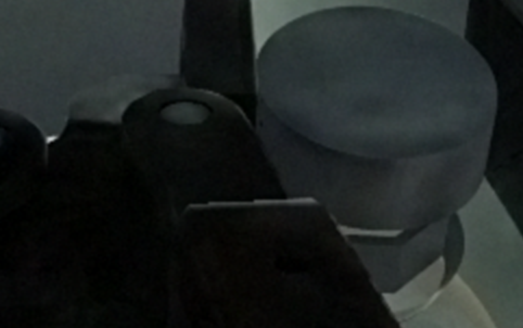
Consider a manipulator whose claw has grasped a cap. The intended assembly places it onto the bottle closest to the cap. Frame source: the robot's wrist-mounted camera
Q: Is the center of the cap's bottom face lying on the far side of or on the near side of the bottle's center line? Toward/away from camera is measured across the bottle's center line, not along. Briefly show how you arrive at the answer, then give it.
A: Leading end at (365, 147), bottle at (355, 178)
Gap along the axis ≈ 1.3 mm
Pushed straight on, it lands at (364, 155)
Its miss has a component of 23.7 px to the far side
Scale that way ≈ 5.76 px/mm
Offset = 23.7 / 5.76 = 4.1 mm
So: far side

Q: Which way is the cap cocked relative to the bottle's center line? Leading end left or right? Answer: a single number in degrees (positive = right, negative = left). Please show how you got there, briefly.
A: Leading end at (365, 147)
10 mm back along its center line: (374, 82)
If it were straight, that would be at (373, 82)
The difference has a component of 0.4 px right
At about 8.9 px/mm, that's 0.4 / 8.9 = 0.0 mm
Its top leans asin(0.0 / 10) = 0° that way
So: 0
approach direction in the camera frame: [0.01, 0.82, 0.58]
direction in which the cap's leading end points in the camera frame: [0.01, 0.82, 0.58]
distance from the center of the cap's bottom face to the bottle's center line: 4.2 mm
